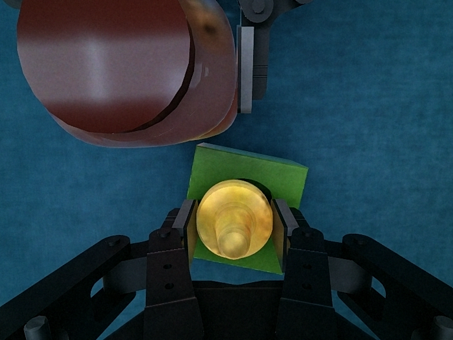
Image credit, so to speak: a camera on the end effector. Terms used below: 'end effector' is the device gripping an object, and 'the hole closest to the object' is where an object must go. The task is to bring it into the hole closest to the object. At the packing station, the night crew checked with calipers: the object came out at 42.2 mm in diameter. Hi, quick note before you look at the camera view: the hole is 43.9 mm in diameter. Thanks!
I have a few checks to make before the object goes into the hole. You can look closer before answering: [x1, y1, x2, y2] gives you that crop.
[130, 120, 310, 300]
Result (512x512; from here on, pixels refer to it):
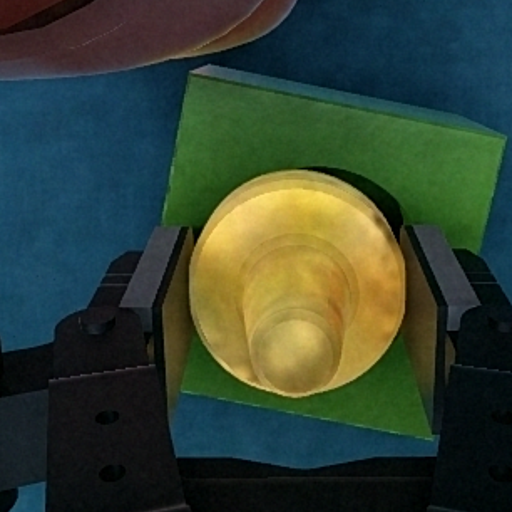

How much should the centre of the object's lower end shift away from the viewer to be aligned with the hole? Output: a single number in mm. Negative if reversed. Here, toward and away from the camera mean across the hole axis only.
+1.2

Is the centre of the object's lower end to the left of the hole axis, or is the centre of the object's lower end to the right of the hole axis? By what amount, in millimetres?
4.4 mm left

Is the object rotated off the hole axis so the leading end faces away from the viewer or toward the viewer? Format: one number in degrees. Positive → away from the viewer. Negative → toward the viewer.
+3.0

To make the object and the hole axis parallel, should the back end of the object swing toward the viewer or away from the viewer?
Away

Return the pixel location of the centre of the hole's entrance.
(318, 271)

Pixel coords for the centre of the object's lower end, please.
(296, 270)

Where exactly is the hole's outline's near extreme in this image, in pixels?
(306, 167)

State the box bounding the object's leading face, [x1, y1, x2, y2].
[196, 169, 399, 369]

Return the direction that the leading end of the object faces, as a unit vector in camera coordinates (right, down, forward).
[0.03, -0.08, 1.00]

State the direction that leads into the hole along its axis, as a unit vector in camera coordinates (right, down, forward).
[0.01, -0.13, 0.99]

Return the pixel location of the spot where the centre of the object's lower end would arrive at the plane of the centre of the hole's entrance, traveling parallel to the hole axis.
(296, 268)

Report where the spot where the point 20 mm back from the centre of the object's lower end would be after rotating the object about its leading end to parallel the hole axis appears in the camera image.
(299, 303)
